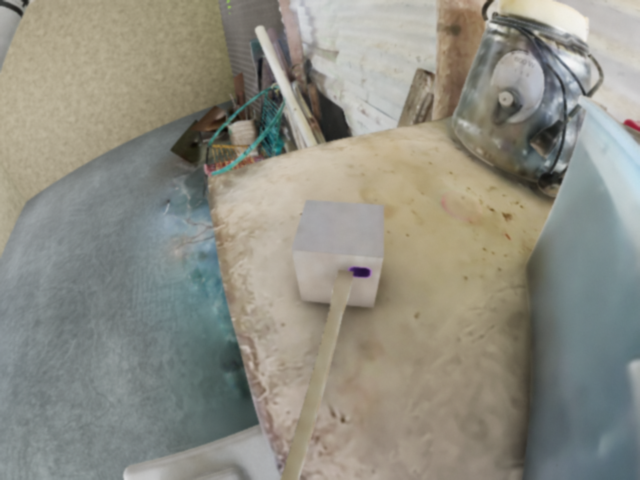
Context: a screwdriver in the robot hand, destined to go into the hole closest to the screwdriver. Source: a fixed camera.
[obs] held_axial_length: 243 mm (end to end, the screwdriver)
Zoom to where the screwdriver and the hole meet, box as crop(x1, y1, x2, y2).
crop(300, 250, 400, 350)
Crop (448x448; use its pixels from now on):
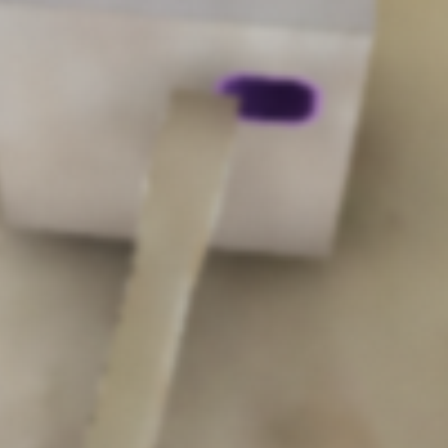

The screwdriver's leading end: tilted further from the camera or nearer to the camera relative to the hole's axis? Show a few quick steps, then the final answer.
If it were straight, the screwdriver would be seen about 53° from end-on
It's seen about 52° from end-on
Its rear end leans 53 - 52 = 1° nearer to the camera, so its leading end points further from the camera
Final answer: Further

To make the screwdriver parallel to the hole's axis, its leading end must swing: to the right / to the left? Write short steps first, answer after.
Leading end at (206, 94)
30 mm back along its center line: (150, 324)
If it were straight, that would be at (175, 333)
The difference has a component of 25.2 px to the left
At about 10.07 px/mm, that's 25.2 / 10.07 = 2.5 mm
Its rear end leans asin(2.5 / 30) = 5° that way, so its leading end points to the right
Final answer: Left

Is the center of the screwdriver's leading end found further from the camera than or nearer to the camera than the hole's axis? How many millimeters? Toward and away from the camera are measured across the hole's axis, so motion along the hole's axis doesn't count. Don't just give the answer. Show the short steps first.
Leading end at (206, 94), hole at (268, 100)
Gap along the axis ≈ 1.6 mm
Pushed straight in, it lands at (208, 83)
Its miss has a component of 10.8 px nearer to the camera
Scale that way ≈ 5.25 px/mm
Offset = 10.8 / 5.25 = 2.1 mm
Final answer: Nearer, 2.1 mm
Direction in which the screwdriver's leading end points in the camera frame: [0.24, -0.69, 0.68]
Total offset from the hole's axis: 7.3 mm
